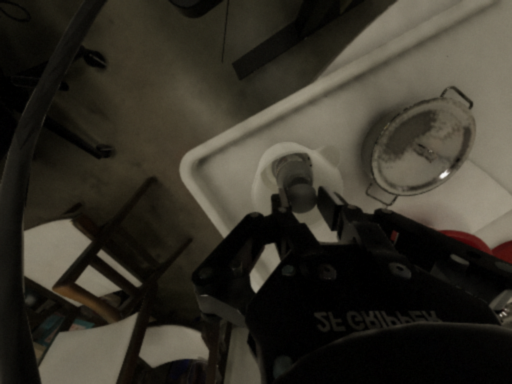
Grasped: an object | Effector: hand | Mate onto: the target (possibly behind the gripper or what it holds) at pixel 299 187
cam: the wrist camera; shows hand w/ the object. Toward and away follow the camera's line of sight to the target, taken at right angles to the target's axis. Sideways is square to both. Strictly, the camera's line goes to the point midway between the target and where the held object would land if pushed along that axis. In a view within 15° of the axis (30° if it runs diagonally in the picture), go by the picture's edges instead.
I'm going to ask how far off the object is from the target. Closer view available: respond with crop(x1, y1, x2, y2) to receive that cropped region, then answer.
crop(240, 150, 340, 250)
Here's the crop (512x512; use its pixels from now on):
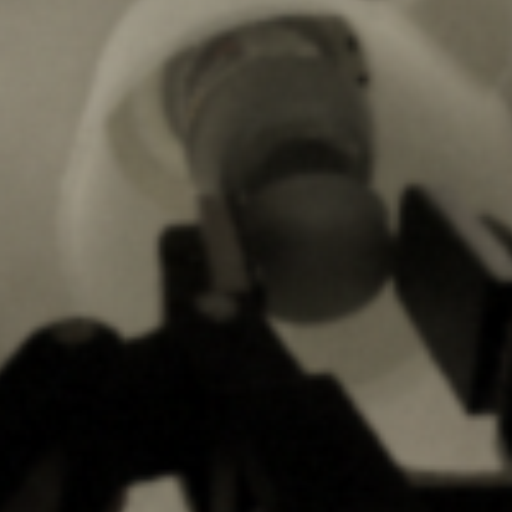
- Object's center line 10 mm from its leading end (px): (317, 276)
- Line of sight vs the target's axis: 25.8°
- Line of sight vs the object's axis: 42.2°
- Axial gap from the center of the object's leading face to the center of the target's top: 9.2 mm
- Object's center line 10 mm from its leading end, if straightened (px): (318, 264)
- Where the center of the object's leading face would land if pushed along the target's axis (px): (296, 218)

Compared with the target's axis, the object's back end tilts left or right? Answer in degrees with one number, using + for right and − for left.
-6.3

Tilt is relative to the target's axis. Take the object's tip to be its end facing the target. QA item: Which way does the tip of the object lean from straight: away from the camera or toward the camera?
The tip leans 13.3° toward the camera.

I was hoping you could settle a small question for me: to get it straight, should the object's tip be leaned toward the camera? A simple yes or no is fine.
No

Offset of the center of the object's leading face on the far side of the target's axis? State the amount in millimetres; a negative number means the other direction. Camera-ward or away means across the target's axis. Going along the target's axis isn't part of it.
4.6

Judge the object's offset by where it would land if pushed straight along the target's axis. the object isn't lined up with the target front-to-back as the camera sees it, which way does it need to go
forward, toward the camera
